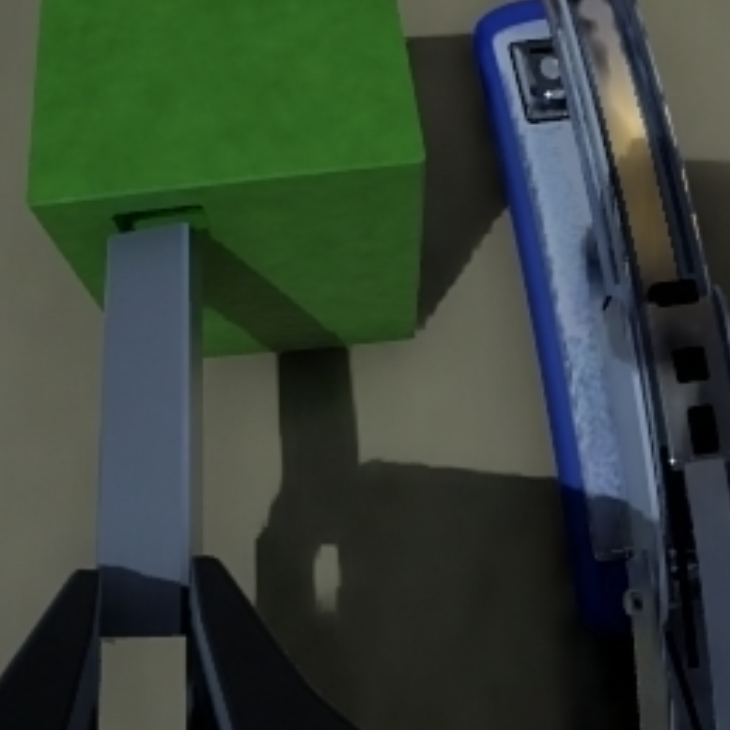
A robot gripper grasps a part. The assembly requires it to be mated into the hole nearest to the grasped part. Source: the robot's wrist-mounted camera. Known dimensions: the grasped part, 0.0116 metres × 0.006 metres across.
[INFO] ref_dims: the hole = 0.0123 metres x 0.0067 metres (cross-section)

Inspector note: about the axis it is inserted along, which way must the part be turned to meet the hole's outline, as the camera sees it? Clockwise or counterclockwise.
clockwise

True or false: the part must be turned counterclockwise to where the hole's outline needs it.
False

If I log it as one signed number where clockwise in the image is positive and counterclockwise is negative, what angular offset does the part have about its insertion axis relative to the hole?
-8°

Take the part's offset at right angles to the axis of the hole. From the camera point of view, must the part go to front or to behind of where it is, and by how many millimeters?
To front, 3 mm

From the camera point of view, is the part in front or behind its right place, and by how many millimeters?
Behind, 3 mm

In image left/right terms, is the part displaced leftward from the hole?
Yes

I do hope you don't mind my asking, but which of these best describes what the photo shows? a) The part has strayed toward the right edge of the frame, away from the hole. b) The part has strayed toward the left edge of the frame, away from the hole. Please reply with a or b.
b

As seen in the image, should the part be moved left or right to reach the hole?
Right

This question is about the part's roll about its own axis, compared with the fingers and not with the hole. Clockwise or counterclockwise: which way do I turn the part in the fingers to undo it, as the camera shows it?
clockwise

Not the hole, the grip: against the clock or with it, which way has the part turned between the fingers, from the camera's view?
against

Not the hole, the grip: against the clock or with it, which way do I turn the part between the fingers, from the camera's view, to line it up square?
with

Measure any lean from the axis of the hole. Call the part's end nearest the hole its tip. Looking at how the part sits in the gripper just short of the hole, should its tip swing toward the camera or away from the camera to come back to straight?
Its tip should swing 3° toward the camera.
